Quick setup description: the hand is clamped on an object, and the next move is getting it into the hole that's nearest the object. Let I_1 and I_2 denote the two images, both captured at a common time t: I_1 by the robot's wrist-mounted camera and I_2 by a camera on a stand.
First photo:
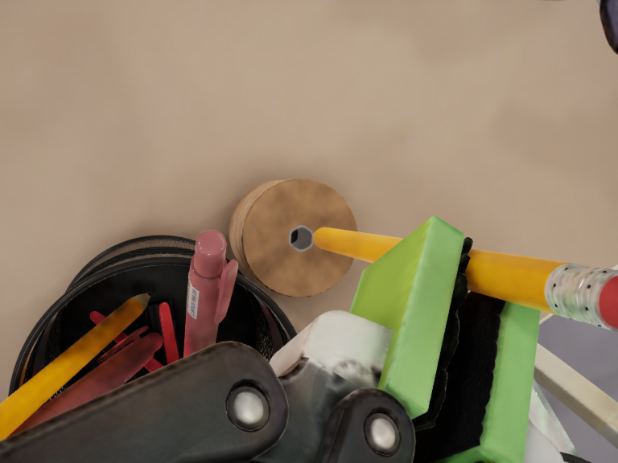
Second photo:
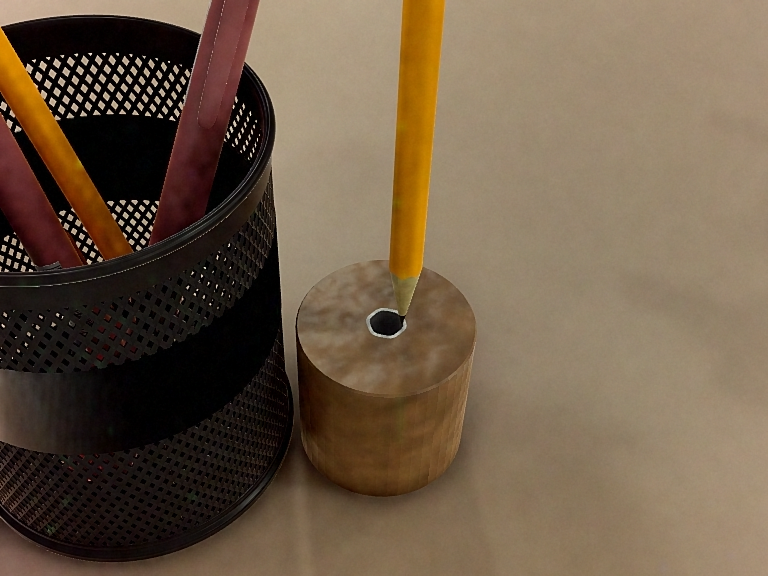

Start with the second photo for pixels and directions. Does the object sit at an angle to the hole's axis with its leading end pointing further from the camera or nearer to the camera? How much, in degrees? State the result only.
Nearer, 1.2 degrees
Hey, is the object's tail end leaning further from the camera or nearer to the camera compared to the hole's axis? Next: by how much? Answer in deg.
Further, 1.2 degrees
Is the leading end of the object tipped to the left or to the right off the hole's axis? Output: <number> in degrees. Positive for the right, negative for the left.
0.0
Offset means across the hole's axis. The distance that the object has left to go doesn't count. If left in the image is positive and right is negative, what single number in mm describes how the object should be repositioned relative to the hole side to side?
+3.6 mm
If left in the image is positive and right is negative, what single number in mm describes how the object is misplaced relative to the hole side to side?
-3.6 mm
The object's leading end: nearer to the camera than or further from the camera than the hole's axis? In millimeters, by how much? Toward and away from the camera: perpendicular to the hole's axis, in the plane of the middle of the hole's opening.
Nearer, 1.4 mm
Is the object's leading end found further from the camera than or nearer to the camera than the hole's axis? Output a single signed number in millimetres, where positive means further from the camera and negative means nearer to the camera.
-1.4
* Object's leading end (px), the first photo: [312, 235]
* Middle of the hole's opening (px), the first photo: [301, 238]
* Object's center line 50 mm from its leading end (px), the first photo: [348, 243]
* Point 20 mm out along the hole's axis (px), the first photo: [313, 242]
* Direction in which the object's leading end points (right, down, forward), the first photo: [-0.20, -0.04, 0.98]
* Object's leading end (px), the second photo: [401, 322]
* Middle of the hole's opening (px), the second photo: [386, 322]
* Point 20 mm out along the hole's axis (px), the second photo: [389, 263]
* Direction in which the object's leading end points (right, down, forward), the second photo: [-0.03, 0.70, 0.71]
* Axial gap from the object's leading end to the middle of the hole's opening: 2.0 mm
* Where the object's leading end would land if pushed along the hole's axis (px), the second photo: [401, 328]
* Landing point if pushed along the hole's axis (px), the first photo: [311, 235]
